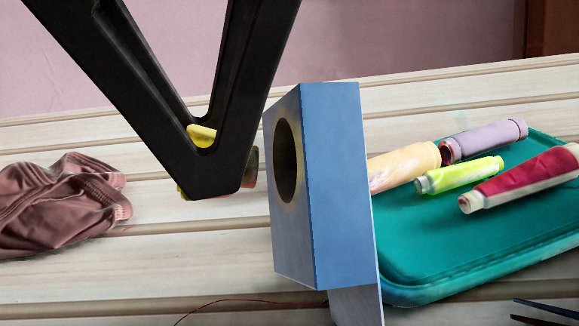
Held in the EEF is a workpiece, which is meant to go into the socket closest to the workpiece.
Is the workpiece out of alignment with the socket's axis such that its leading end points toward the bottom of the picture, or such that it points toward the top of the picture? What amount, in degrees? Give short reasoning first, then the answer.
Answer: Leading end at (256, 167)
10 mm back along its center line: (223, 165)
If it were straight, that would be at (224, 169)
The difference has a component of 4.2 px toward the top of the picture
At about 3.3 px/mm, that's 4.2 / 3.3 = 1.3 mm
Its rear end leans asin(1.3 / 10) = 7° that way, so its leading end points toward the bottom of the picture
Final answer: Down, 7°

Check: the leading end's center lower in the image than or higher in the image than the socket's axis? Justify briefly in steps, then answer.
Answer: Leading end at (256, 167), socket at (283, 160)
Gap along the axis ≈ 8.5 mm
Pushed straight in, it lands at (282, 165)
Its miss has a component of 4.7 px toward the bottom of the picture
Scale that way ≈ 3.23 px/mm
Offset = 4.7 / 3.23 = 1.5 mm
Final answer: Lower

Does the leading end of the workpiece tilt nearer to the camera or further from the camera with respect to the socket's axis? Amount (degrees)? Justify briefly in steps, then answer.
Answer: If it were straight, the workpiece would be seen about 78° from end-on
It's seen about 84° from end-on
Its rear end leans 84 - 78 = 6° further from the camera, so its leading end points nearer to the camera
Final answer: Nearer, 6°
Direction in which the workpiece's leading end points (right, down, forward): [0.98, 0.06, 0.17]
